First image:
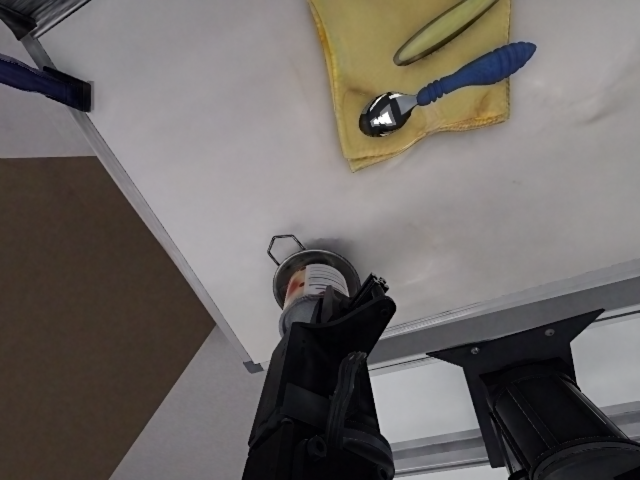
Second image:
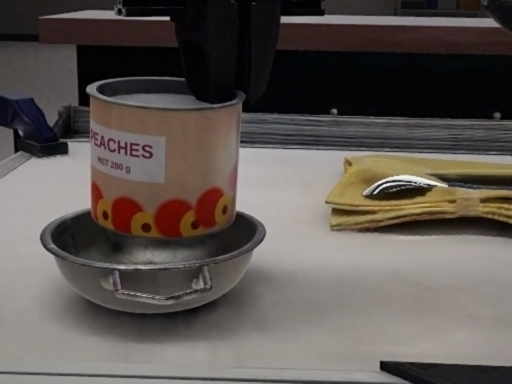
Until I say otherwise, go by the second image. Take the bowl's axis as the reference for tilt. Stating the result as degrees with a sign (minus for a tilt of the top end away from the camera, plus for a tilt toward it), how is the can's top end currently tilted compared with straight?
+4°

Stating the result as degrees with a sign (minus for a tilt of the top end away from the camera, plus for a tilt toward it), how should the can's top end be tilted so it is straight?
-4°

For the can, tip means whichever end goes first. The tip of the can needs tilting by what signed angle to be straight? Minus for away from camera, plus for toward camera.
+4°

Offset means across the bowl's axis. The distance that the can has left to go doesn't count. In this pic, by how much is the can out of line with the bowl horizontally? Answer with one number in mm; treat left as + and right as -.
-4.1 mm

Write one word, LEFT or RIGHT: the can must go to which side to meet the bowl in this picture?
LEFT

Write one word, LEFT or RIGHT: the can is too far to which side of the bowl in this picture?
RIGHT

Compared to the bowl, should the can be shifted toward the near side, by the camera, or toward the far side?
Toward the near side, 3.3 mm.

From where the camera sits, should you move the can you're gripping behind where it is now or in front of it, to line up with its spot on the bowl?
In front

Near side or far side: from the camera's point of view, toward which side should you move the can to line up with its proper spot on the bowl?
Near side

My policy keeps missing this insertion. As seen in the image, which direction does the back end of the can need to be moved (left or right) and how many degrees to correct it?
Left, 2 degrees
